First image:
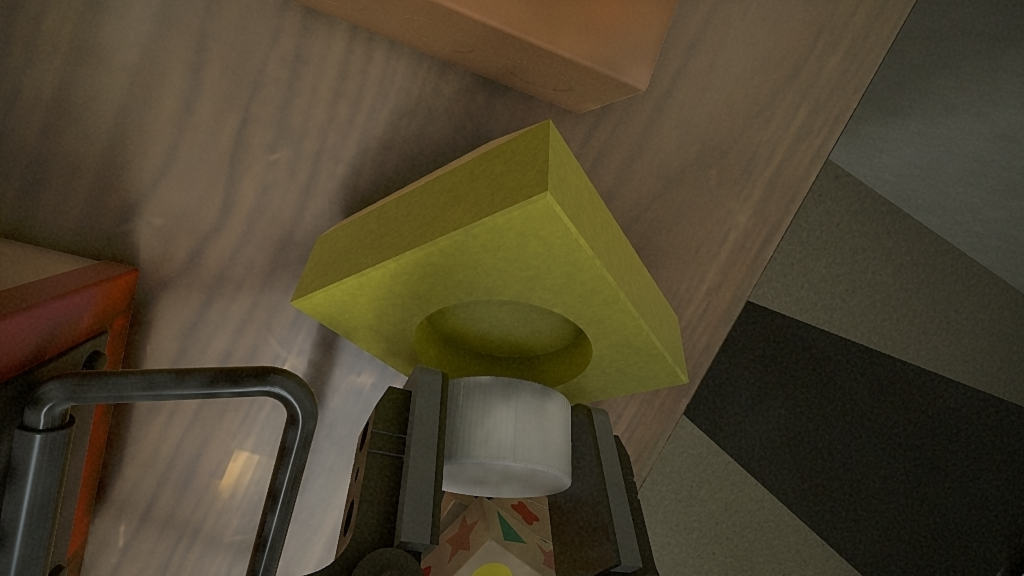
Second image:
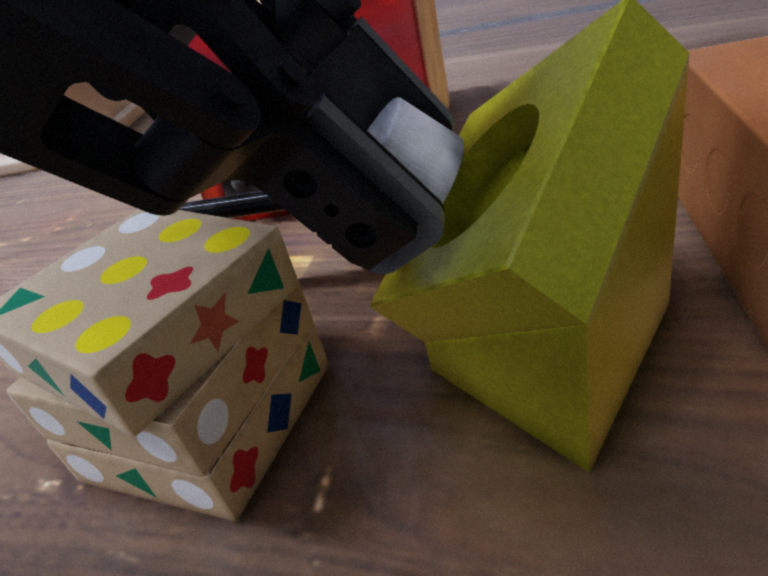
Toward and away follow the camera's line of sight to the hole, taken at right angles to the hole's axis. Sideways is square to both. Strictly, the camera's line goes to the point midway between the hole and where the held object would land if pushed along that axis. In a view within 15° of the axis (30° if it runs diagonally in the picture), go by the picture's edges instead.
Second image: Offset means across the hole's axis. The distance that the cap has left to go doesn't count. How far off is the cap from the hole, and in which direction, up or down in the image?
13.0 mm down

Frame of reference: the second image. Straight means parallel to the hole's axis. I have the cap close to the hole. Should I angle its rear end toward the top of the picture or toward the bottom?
Top

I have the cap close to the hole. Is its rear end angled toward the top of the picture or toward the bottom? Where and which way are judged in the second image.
Bottom

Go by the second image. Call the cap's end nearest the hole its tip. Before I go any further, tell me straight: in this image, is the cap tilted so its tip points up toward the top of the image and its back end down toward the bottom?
Yes

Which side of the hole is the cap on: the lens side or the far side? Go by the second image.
the far side
